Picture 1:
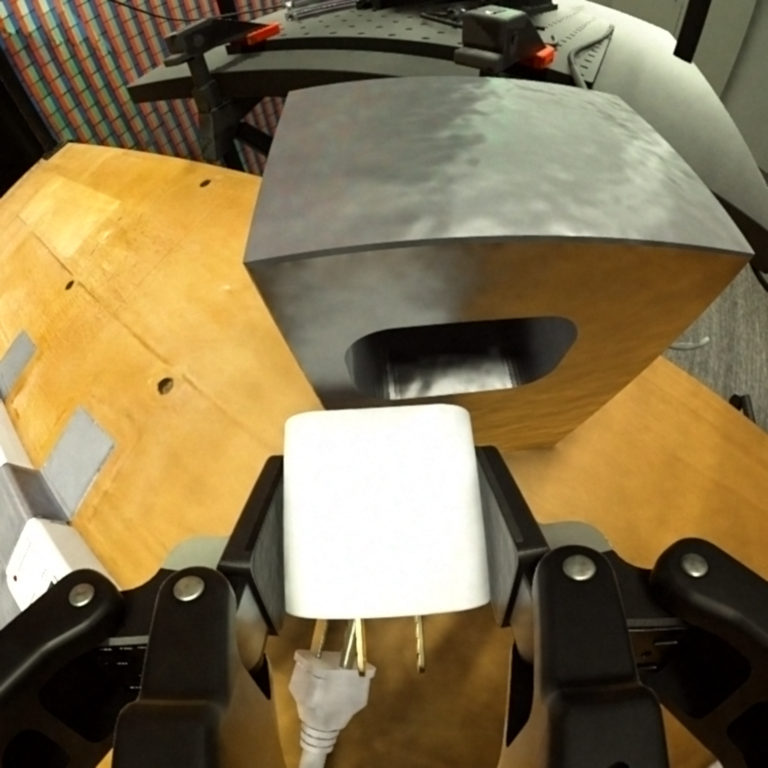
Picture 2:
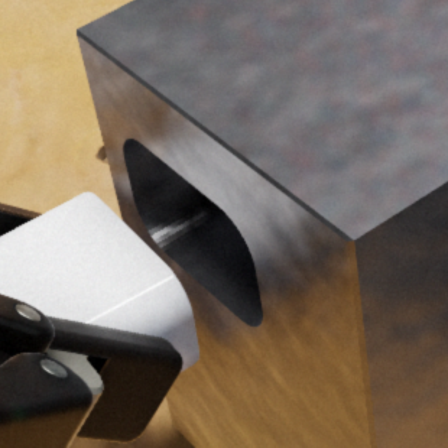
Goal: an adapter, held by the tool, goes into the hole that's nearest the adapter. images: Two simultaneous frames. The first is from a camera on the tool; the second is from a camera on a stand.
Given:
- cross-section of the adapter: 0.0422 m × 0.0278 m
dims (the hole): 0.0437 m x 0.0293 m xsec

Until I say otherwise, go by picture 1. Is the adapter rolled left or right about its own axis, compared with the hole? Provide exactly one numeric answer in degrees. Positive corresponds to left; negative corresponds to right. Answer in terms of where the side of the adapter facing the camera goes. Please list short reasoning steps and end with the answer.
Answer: Across its leading end, its midline runs from (291, 432) to (464, 422)
Matched to the hole, that would run from (292, 434) to (465, 421)
So it's rolled about 3° right
Answer: -3
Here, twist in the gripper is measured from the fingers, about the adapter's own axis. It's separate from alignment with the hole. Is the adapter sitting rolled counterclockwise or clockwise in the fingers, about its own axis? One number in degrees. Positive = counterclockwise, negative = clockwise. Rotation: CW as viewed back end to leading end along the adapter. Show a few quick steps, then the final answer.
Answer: Across its leading end, its midline runs from (291, 432) to (464, 422)
Square in the fingers, that would run from (291, 433) to (464, 422)
So it's rolled about 1° clockwise
Answer: -1
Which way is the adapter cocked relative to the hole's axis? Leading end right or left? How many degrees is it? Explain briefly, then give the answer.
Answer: Leading end at (377, 428)
50 mm back along its center line: (390, 642)
If it were straight, that would be at (394, 641)
The difference has a component of 4.2 px left
At about 4.58 px/mm, that's 4.2 / 4.58 = 0.9 mm
Its back end leans asin(0.9 / 50) = 1° that way, so its leading end points right
Answer: 1 deg right
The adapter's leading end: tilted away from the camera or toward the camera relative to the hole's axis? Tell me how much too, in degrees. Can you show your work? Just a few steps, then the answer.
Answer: If it were straight, the adapter would be seen about 72° from end-on
It's seen about 71° from end-on
Its back end leans 72 - 71 = 1° toward the camera, so its leading end points away from the camera
Answer: 1 deg away
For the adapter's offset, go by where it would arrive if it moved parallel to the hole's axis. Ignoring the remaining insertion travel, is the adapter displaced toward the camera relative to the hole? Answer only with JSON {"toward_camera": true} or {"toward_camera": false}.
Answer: {"toward_camera": false}
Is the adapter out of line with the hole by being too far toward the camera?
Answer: No
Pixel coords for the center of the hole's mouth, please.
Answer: (463, 363)
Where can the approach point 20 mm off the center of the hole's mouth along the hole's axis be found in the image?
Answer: (480, 466)
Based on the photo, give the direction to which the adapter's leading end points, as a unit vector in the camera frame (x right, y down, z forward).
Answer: [-0.06, -0.90, 0.43]
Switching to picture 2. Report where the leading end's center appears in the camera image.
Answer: (140, 275)
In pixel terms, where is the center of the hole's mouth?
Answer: (190, 231)
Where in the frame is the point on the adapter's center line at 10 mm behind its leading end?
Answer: (100, 298)
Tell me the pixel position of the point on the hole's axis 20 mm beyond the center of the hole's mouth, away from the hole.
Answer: (104, 283)
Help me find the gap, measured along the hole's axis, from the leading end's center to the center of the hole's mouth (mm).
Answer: 4.1
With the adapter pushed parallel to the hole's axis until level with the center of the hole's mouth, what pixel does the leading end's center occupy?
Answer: (156, 266)
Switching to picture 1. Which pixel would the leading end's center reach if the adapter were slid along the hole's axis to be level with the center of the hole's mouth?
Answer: (376, 412)
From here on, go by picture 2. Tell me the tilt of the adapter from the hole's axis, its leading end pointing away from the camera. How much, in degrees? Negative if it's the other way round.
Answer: 0
